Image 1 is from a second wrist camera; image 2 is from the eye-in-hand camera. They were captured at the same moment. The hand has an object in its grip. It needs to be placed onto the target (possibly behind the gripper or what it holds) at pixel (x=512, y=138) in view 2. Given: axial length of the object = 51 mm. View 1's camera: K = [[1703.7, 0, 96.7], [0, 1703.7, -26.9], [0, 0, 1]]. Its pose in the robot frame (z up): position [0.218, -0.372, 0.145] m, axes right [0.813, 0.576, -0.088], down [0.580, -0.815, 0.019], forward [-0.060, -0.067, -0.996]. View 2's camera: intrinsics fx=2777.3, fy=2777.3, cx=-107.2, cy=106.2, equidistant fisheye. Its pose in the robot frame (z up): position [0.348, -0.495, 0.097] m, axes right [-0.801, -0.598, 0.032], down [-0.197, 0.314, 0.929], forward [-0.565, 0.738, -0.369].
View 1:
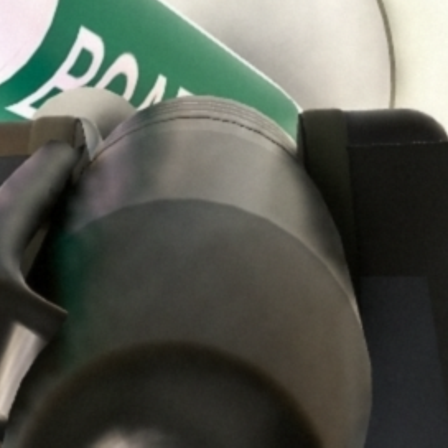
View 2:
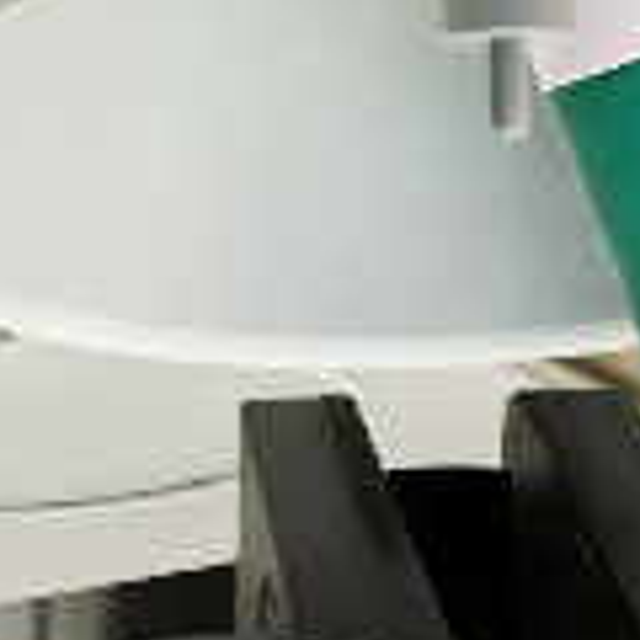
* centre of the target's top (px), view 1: (77, 139)
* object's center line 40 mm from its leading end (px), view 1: (176, 403)
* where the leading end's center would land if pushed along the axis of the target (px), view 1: (209, 158)
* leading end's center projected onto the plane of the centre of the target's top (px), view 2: (387, 134)
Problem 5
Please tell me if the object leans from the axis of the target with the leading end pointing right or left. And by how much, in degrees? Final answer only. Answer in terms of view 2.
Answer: right, 1.2 deg
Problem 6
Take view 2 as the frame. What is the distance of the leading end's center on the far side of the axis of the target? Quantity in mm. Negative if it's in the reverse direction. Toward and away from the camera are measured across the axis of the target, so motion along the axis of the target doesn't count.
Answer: -3
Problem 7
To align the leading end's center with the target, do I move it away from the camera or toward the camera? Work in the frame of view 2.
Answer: away
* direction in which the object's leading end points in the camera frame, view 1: [0.08, 0.01, 1.00]
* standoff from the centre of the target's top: 23 mm
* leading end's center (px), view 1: (199, 216)
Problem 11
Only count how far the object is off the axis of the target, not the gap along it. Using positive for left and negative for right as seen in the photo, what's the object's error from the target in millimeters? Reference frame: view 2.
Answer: +8 mm
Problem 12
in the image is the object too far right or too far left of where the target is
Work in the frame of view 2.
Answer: too far left
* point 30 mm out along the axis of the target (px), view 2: (561, 596)
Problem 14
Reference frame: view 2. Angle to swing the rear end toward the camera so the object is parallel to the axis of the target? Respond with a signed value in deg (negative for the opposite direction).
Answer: +1.7
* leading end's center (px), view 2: (420, 486)
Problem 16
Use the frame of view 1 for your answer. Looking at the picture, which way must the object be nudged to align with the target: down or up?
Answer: Up
